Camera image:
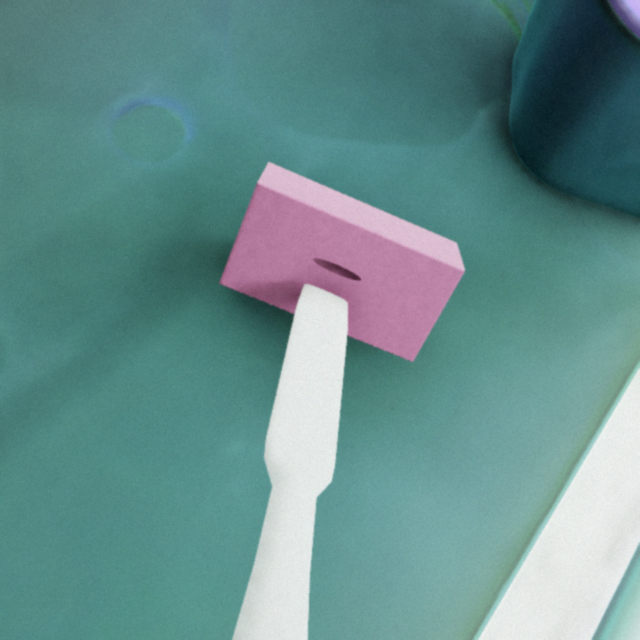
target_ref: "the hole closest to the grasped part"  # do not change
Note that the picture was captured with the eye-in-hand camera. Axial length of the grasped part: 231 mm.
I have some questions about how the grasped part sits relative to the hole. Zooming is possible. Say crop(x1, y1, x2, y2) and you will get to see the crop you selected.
crop(220, 230, 390, 400)
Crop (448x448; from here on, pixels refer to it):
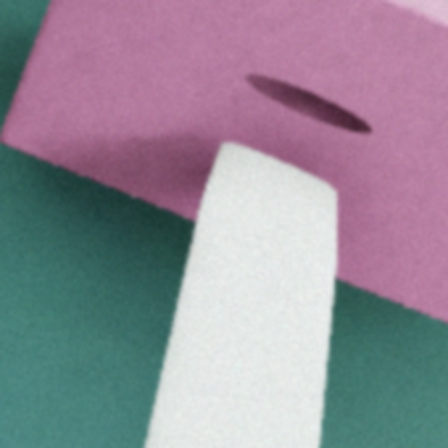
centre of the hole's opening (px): (308, 104)
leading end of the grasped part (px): (279, 163)
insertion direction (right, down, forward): [0.07, -0.46, 0.88]
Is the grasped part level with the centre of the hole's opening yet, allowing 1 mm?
no
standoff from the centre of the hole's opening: 7 mm
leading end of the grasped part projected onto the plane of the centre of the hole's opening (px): (282, 142)
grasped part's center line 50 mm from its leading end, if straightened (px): (248, 362)
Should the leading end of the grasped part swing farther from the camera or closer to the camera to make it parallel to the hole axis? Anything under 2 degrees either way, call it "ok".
ok
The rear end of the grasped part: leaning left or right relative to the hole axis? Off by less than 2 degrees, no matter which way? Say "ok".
ok
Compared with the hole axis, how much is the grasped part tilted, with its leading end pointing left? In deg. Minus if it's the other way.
0.2
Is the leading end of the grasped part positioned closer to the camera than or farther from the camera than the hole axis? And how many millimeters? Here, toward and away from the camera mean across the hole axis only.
farther, 6 mm
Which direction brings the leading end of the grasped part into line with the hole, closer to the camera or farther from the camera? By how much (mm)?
closer, 6 mm
